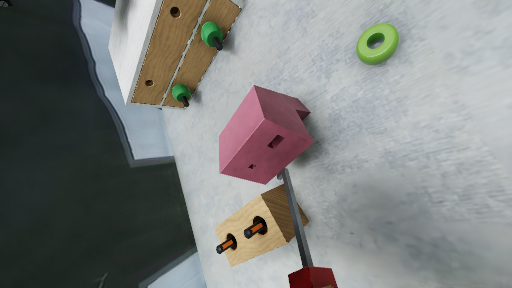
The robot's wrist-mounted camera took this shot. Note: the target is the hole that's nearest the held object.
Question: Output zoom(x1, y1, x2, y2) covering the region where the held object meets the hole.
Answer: zoom(200, 120, 320, 240)
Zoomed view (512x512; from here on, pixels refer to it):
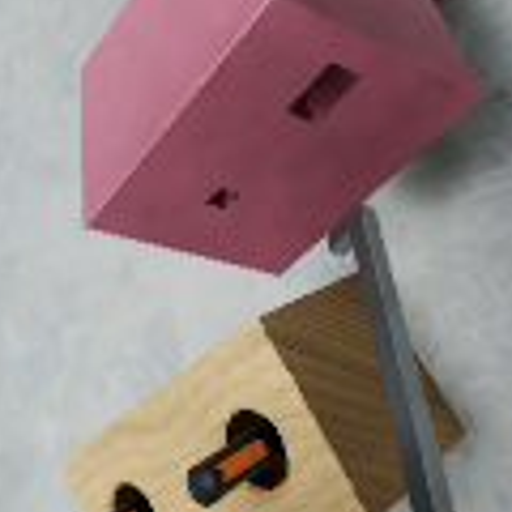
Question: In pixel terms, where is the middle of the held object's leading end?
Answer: (349, 221)
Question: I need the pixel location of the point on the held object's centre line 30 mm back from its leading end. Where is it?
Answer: (398, 433)
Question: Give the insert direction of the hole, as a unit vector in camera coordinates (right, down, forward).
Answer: [-0.16, -0.70, 0.70]
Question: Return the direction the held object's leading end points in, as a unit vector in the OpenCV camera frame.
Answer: [-0.07, -0.66, 0.75]
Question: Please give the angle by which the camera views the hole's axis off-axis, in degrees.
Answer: 47°
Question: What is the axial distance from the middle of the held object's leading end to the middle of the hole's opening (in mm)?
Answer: 25 mm
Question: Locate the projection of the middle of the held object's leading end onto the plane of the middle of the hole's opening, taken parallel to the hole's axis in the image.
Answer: (309, 96)
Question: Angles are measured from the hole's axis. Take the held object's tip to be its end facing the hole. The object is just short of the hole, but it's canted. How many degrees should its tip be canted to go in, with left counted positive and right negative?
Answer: +4°
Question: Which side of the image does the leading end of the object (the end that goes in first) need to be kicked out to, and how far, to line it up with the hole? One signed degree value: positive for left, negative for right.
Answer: 4°
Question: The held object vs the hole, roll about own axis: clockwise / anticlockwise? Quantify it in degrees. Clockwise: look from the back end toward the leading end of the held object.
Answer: Can't tell exactly from this view: somewhere between 17° clockwise and 12° anticlockwise. I'd look again from closer, or from another side.
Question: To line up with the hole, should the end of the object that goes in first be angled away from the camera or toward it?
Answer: toward
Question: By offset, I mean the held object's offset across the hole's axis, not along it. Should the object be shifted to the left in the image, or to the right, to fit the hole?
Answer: It should be shifted to the right.
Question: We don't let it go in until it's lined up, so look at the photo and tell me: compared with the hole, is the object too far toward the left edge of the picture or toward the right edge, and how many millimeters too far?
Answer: Toward the left edge, 2 mm
